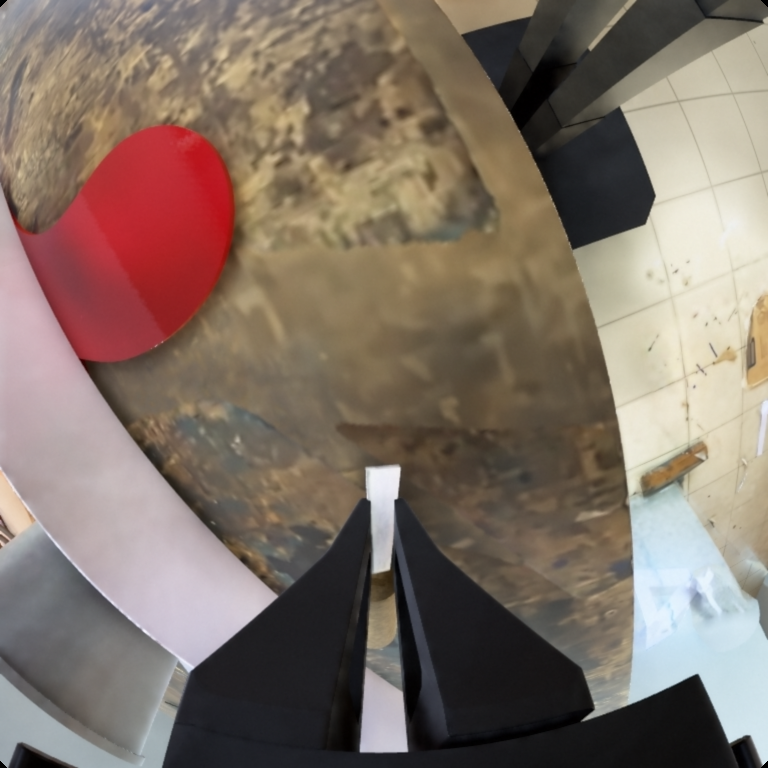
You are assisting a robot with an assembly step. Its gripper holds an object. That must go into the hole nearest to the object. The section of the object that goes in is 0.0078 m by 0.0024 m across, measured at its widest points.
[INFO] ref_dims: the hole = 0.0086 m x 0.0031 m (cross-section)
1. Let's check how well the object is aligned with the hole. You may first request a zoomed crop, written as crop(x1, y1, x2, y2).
crop(320, 490, 430, 600)
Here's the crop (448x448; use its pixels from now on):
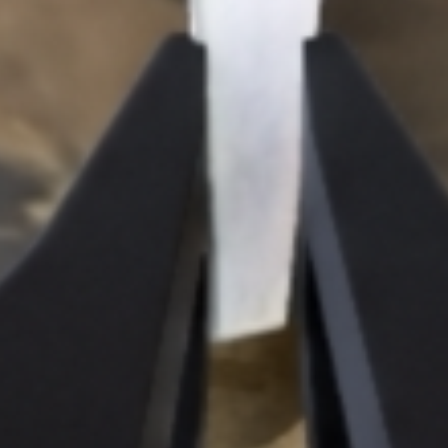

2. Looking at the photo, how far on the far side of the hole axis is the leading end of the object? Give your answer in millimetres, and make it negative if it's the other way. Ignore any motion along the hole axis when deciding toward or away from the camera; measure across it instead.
0.2

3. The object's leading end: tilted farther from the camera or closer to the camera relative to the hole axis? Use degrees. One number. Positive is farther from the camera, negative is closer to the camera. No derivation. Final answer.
-12

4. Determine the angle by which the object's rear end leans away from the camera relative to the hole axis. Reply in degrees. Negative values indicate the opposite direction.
12

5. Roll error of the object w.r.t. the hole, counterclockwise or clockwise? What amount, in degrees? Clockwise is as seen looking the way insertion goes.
Counterclockwise, 17°

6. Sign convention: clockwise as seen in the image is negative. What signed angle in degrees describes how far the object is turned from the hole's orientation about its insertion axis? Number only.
17
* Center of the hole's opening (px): [215, 372]
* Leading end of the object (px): [244, 331]
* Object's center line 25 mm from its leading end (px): [250, 66]
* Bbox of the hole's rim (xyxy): [159, 350, 270, 394]
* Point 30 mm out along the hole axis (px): [210, 115]
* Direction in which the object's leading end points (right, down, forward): [-0.02, 0.98, 0.20]
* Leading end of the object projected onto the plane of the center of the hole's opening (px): [244, 370]
